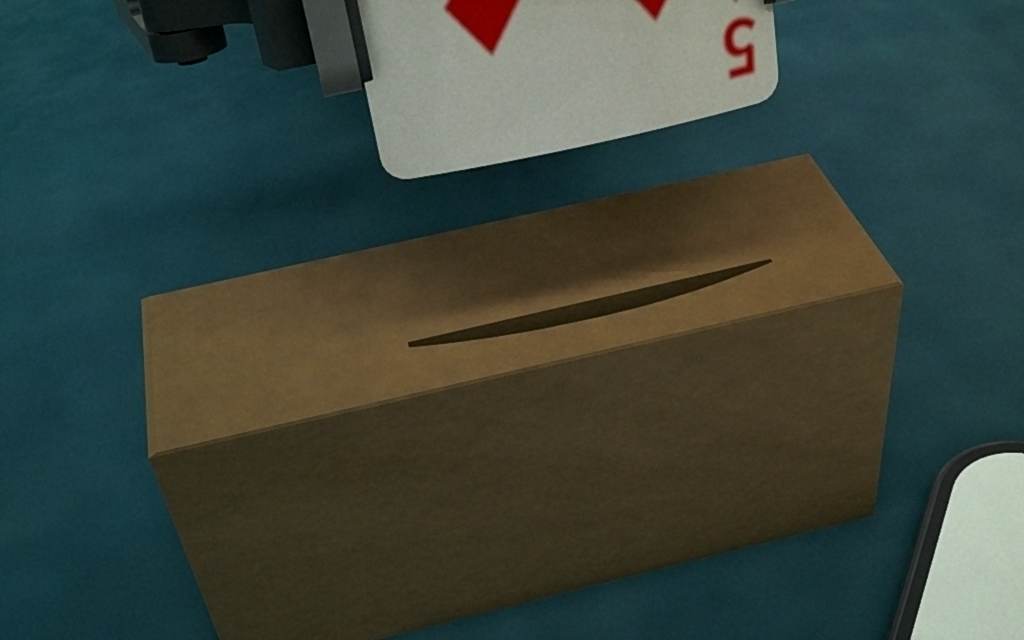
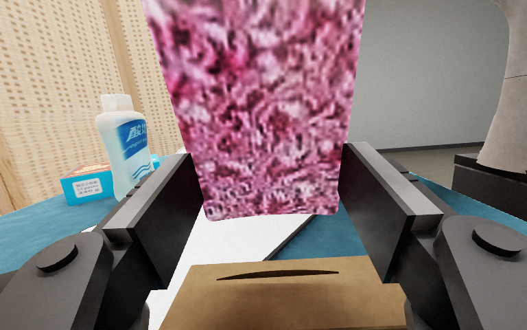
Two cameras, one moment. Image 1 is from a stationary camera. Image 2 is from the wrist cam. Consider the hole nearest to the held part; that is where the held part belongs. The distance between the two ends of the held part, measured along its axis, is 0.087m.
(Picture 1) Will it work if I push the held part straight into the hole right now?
Not yet. Swing the held part's top 4.1 degrees to the right and 15.9 degrees toward the viewer, pivoting on its leading end. Then push it straight in.
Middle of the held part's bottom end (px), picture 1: (587, 141)
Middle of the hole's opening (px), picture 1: (595, 308)
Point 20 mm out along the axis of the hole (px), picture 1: (588, 200)
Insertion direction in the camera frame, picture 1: [0.09, 0.75, 0.66]
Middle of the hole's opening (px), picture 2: (276, 273)
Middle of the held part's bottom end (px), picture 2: (271, 216)
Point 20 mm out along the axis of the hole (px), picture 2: (274, 235)
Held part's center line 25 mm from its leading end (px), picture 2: (267, 167)
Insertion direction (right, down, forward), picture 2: [0.08, 0.97, 0.24]
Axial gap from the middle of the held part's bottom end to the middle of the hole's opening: 29.5 mm
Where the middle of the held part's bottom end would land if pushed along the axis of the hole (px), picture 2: (276, 274)
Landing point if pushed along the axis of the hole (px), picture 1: (598, 306)
